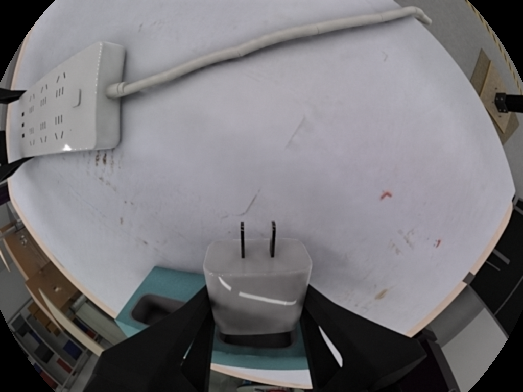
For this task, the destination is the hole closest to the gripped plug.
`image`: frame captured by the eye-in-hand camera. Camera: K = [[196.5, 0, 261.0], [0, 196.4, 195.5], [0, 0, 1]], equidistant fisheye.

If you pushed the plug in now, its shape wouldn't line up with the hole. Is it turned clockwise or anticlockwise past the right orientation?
It's turned anticlockwise past it.

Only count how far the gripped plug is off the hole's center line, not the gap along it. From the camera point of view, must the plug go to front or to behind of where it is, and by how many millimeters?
To behind, 2.6 mm

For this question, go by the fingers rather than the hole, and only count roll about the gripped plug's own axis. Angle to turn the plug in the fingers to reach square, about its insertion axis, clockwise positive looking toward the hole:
+2°
